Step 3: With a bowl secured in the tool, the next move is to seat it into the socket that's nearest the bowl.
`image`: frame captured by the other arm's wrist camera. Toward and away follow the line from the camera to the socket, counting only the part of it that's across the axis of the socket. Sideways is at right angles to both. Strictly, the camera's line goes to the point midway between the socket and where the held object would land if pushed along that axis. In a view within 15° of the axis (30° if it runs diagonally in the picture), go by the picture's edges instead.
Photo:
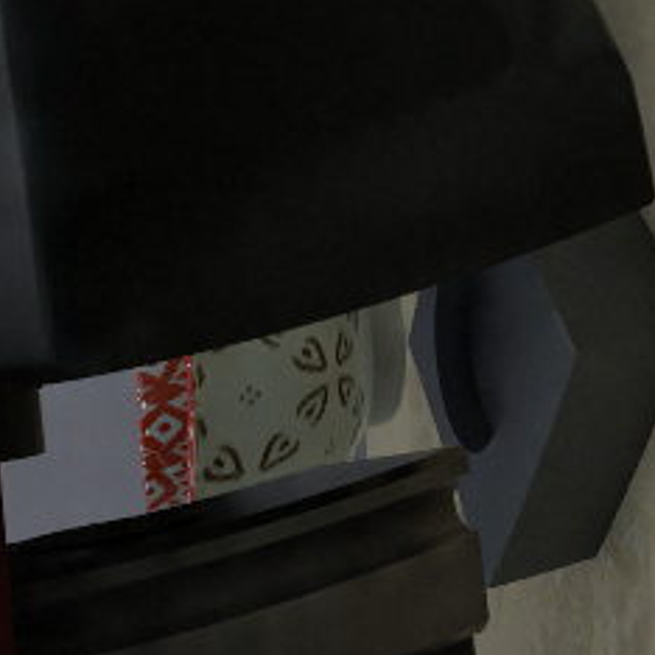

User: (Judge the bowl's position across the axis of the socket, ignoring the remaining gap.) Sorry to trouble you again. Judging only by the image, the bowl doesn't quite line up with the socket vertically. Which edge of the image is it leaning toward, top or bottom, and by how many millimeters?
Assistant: Top, 10 mm
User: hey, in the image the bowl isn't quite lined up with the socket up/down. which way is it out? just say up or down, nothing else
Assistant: up
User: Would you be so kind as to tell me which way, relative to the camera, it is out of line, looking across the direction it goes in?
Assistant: Toward the camera
